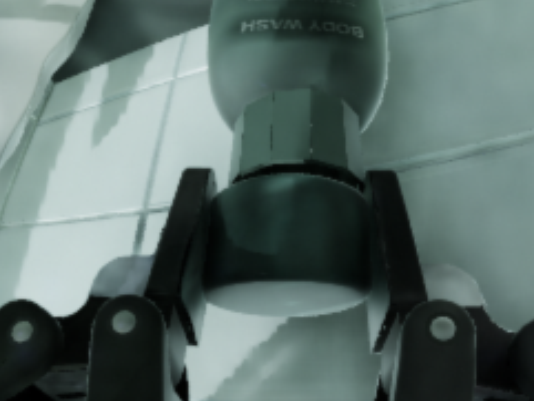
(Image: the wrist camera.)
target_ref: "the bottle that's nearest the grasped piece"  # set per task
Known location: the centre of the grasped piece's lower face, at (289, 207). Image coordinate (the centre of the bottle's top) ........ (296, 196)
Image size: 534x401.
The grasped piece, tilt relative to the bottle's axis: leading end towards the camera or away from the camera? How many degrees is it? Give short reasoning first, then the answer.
If it were straight, the grasped piece would be seen about 64° from end-on
It's seen about 63° from end-on
Its tail end leans 64 - 63 = 1° towards the camera, so its leading end points away from the camera
Final answer: 1° away

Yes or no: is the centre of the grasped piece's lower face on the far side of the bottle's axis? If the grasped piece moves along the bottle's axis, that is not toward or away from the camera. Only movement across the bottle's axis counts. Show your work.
Leading end at (289, 207), bottle at (296, 196)
Gap along the axis ≈ 1.9 mm
Pushed straight on, it lands at (290, 200)
Its miss has a component of 4.5 px away from the camera
Scale that way ≈ 1.92 px/mm
Offset = 4.5 / 1.92 = 2.3 mm
Final answer: Yes

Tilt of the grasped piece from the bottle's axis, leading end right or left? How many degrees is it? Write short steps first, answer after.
Leading end at (289, 207)
20 mm back along its center line: (287, 287)
If it were straight, that would be at (288, 287)
The difference has a component of 0.7 px left
At about 4.55 px/mm, that's 0.7 / 4.55 = 0.2 mm
Its tail end leans asin(0.2 / 20) = 1° that way, so its leading end points right
Final answer: 1° right

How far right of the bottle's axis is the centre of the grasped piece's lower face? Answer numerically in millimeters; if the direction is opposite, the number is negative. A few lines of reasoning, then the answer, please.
Leading end at (289, 207), bottle at (296, 196)
Gap along the axis ≈ 1.9 mm
Pushed straight on, it lands at (290, 200)
Its miss has a component of 6.7 px left
Scale that way ≈ 4.14 px/mm
Offset = 6.7 / 4.14 = 1.6 mm
Final answer: -1.6

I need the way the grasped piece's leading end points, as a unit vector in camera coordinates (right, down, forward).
[0.06, -0.79, 0.62]
